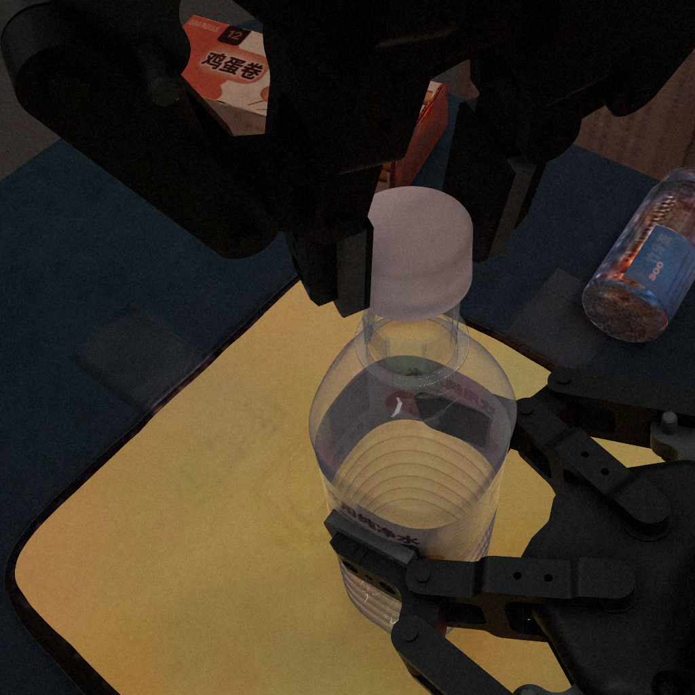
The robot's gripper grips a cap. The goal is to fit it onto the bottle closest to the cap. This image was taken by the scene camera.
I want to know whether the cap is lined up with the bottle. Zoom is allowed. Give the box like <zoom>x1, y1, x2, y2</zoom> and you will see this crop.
<zoom>330, 200, 530, 400</zoom>
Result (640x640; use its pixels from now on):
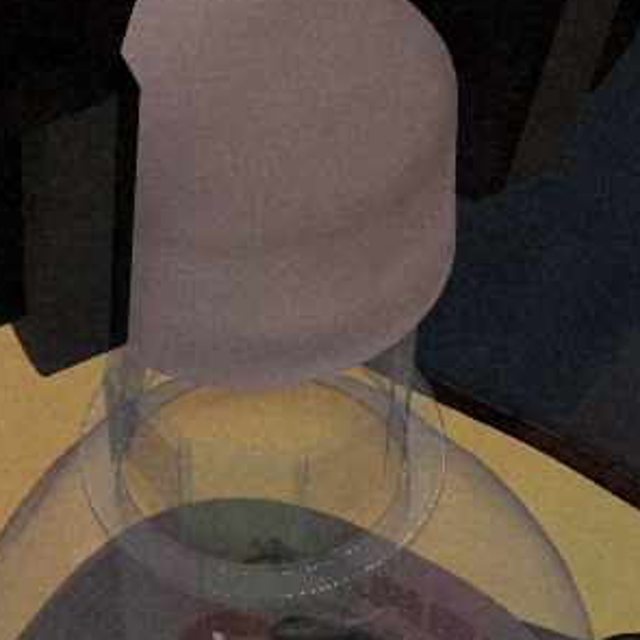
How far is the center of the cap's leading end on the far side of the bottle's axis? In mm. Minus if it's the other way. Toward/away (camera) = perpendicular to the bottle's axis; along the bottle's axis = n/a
4.5
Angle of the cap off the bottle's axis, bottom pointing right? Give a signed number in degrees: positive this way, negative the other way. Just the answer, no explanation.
2
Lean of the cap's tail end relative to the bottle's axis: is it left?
yes
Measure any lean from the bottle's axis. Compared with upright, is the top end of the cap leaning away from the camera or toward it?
away
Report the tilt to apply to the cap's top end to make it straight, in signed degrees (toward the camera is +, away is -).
+4°
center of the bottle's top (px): (260, 337)
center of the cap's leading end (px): (255, 240)
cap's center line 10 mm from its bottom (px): (250, 149)
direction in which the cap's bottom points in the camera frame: [0.10, 0.63, 0.77]
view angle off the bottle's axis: 38 degrees
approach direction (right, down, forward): [0.06, 0.57, 0.82]
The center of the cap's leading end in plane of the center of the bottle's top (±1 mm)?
no
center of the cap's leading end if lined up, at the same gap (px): (261, 283)
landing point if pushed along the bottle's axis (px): (254, 294)
